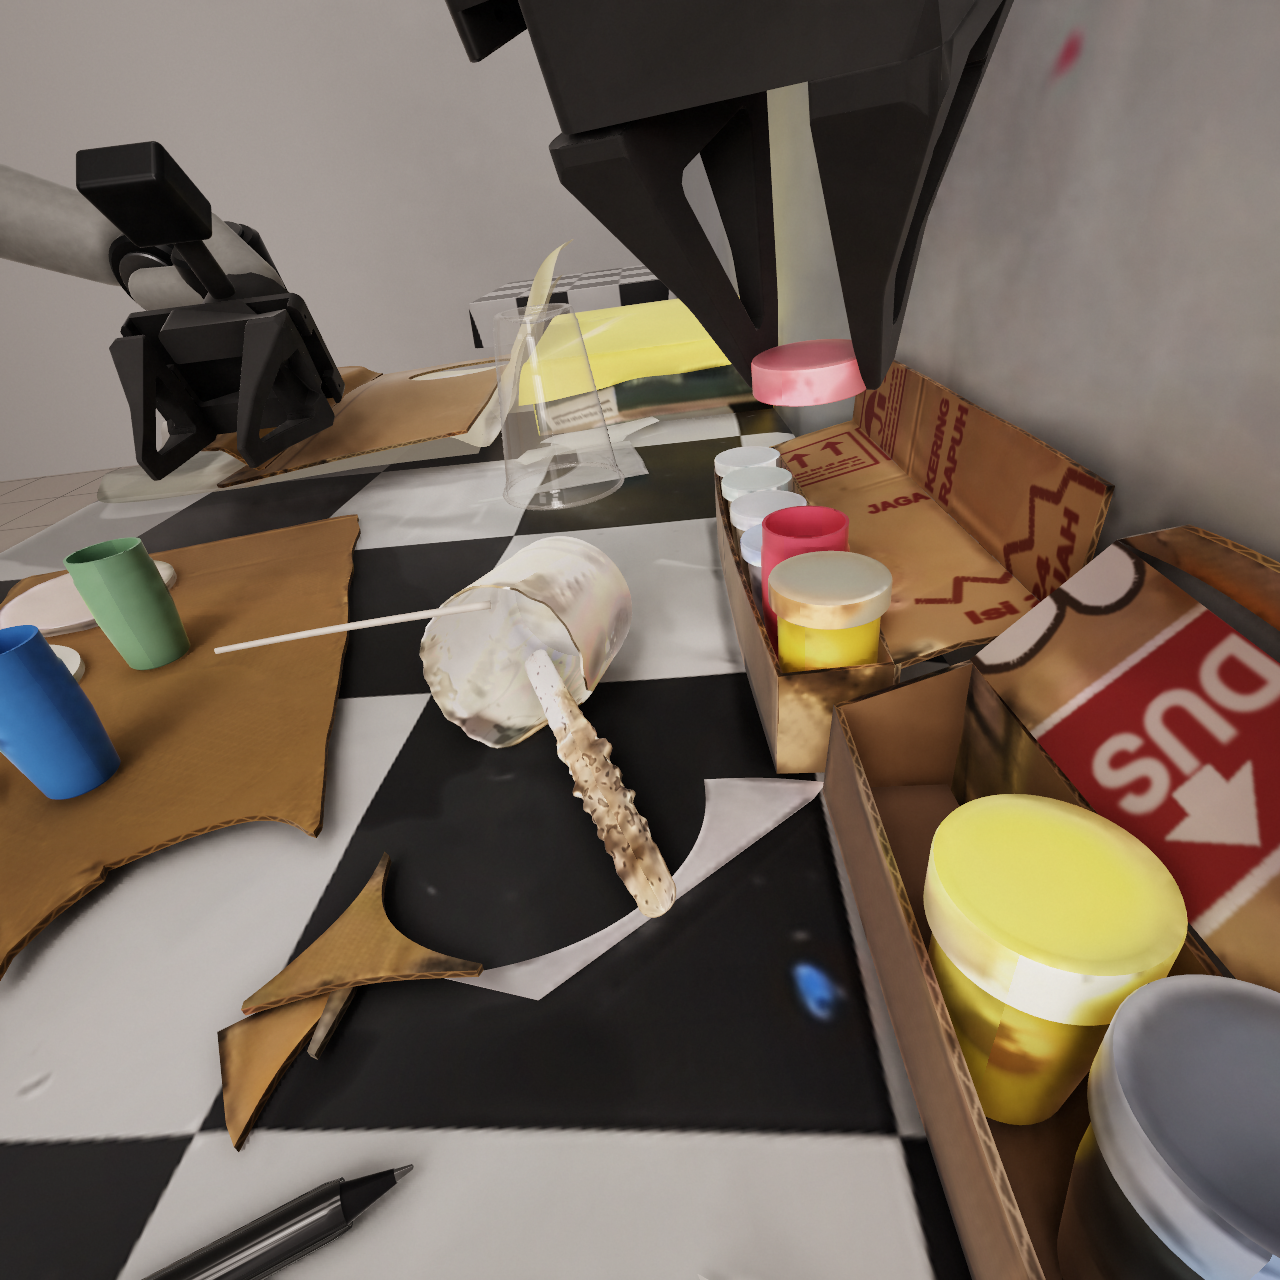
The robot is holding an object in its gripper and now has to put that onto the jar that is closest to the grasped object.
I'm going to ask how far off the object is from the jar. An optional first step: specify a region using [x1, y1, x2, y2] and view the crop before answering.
[670, 320, 950, 600]
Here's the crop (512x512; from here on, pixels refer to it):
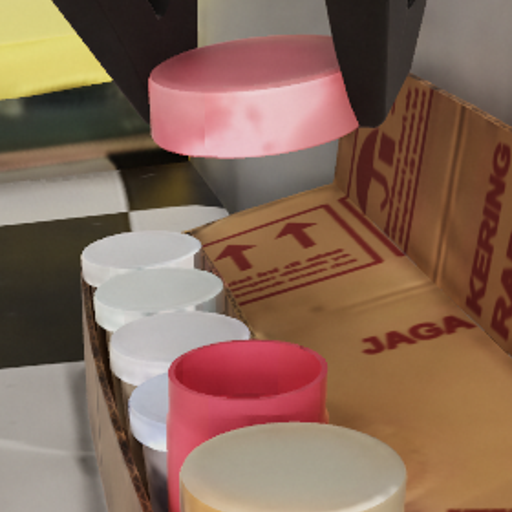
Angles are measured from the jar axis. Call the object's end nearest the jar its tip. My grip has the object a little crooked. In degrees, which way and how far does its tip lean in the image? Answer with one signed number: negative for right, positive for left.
-2°
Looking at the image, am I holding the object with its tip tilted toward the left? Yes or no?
No
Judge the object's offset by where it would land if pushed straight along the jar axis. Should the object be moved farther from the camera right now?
No
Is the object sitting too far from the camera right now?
Yes
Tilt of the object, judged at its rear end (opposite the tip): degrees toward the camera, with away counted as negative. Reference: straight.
3°
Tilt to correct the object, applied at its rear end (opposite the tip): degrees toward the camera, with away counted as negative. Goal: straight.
-3°
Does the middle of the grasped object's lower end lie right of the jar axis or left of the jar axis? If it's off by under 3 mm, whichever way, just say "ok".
ok
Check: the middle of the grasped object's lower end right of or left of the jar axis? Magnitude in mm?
right, 0.9 mm
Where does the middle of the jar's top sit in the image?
(246, 368)
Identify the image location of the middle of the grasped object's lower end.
(256, 124)
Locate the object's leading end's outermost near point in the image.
(256, 157)
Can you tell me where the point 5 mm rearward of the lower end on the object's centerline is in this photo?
(256, 89)
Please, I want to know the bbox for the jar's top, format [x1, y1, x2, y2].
[168, 339, 328, 400]
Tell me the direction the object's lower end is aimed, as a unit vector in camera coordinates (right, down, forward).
[0.15, 0.81, 0.56]
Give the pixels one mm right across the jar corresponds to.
6.4
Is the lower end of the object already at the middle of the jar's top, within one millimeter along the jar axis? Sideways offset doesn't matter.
no
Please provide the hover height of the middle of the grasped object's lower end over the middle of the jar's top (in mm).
37.2 mm
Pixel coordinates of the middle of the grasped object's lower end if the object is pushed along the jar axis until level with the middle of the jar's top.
(252, 363)
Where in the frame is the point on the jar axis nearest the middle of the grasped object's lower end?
(250, 128)
